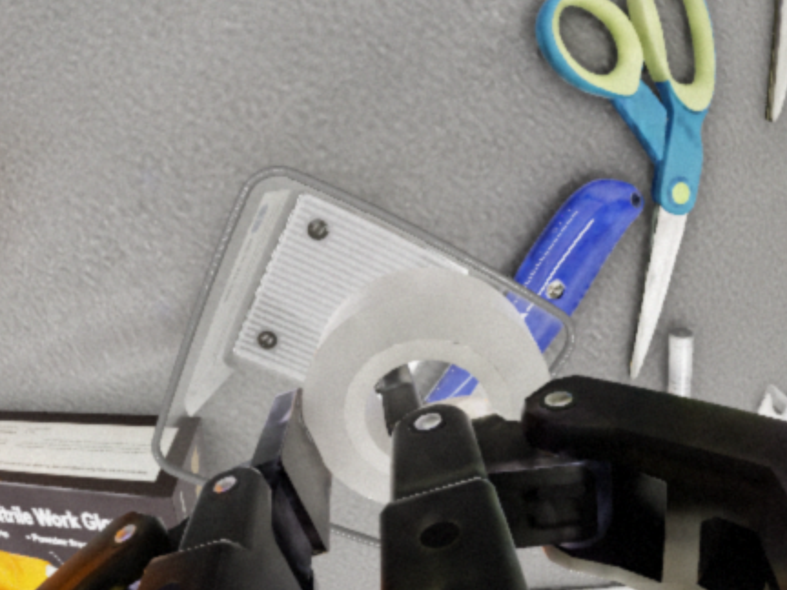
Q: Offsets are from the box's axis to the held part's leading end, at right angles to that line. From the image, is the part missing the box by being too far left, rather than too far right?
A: No

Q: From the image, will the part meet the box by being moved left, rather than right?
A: Yes

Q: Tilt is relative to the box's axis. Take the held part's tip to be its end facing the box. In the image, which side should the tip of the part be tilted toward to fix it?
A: Left

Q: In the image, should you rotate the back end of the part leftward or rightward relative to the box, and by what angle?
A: Rightward, 7°

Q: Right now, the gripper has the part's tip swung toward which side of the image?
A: Right

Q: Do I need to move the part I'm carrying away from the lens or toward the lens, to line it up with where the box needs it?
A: I need to move it away from the lens.

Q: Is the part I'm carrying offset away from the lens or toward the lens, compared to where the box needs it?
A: It's offset toward the lens.

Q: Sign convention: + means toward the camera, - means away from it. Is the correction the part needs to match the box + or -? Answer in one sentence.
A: The correction is -.
